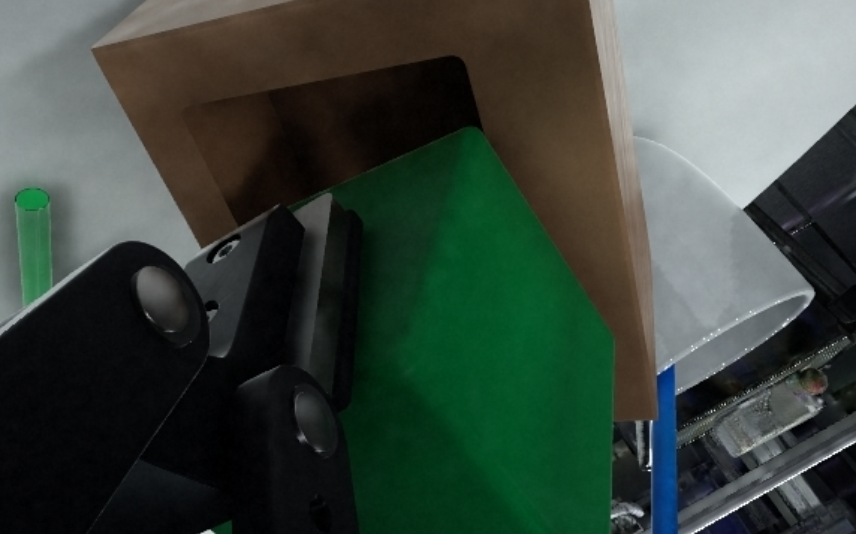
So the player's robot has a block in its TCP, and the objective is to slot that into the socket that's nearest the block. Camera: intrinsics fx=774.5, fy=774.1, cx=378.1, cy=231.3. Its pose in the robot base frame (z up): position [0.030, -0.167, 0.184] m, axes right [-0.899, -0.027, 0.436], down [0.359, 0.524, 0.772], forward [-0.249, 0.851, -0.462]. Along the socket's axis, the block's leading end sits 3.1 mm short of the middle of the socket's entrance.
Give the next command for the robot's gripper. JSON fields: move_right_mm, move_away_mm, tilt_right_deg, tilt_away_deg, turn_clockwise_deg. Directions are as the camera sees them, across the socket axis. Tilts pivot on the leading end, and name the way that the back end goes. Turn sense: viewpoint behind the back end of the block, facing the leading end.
{"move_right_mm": -15.6, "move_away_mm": -7.6, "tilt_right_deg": 0, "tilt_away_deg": 0, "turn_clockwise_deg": 17}
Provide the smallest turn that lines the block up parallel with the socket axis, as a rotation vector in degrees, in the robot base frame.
[0, 0, 0]
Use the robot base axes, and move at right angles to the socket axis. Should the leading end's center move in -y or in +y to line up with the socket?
-y
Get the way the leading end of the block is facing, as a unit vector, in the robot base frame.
[-0.63, 0.30, -0.72]
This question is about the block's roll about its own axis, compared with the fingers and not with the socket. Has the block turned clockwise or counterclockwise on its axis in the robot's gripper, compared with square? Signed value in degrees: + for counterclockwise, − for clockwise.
1
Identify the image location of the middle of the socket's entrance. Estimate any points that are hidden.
(359, 209)
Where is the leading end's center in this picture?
(427, 278)
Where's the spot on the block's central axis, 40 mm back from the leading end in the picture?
(372, 466)
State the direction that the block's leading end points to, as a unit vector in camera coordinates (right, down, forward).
[0.24, -0.62, 0.75]
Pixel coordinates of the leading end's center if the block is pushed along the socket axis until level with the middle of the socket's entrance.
(430, 267)
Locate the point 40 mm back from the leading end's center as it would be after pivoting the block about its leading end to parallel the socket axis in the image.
(374, 466)
